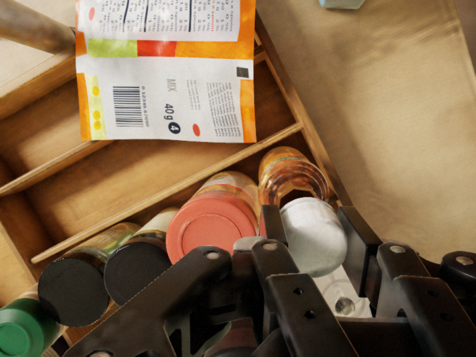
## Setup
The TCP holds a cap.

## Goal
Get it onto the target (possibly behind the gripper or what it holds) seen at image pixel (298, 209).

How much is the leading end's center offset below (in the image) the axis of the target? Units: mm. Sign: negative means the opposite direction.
3

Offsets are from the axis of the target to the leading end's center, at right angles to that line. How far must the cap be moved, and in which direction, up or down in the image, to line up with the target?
3 mm up

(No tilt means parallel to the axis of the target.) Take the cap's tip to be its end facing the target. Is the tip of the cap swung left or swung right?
It's swung left.

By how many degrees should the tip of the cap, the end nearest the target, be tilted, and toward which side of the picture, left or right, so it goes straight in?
4° to the right

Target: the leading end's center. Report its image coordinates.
[305, 227]

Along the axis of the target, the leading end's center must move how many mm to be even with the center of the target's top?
Can't tell exactly when looking along the axis: probably 10 to 30 mm. A side view would help.

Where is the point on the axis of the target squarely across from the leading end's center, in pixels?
[303, 220]

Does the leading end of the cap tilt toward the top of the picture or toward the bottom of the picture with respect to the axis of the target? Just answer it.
Up

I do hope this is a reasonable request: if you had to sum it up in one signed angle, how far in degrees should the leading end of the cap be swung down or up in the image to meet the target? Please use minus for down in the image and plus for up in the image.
-9°

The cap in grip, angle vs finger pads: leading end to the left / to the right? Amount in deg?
0°

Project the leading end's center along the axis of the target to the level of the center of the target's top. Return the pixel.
[301, 215]
